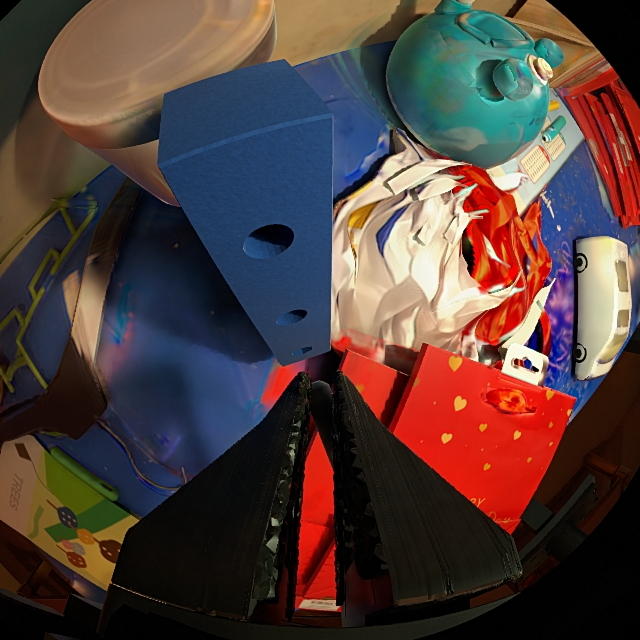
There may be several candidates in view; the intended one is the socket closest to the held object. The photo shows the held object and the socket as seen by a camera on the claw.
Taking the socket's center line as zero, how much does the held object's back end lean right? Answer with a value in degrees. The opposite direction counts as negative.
+1
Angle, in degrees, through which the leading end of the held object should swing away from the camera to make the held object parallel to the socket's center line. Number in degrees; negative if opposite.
+15
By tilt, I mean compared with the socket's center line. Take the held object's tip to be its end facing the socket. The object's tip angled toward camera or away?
toward
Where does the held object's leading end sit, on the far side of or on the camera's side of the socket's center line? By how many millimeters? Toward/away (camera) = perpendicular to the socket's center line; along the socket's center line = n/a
4.3 mm to the camera's side
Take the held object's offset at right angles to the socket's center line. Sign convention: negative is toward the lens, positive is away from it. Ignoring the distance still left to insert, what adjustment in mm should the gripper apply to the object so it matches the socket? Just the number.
4.3
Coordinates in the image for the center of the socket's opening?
(291, 317)
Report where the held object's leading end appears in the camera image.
(314, 382)
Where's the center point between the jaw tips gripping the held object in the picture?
(321, 386)
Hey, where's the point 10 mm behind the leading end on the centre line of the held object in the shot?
(323, 408)
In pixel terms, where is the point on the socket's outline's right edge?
(307, 312)
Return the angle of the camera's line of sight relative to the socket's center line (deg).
67
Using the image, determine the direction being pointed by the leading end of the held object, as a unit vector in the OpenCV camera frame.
[-0.34, -0.94, 0.09]
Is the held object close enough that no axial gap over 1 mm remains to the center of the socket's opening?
No
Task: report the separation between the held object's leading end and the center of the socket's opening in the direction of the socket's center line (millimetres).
28.3
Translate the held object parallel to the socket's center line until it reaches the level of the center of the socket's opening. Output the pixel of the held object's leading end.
(290, 313)
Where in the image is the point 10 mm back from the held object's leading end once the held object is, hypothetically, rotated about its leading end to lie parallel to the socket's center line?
(323, 408)
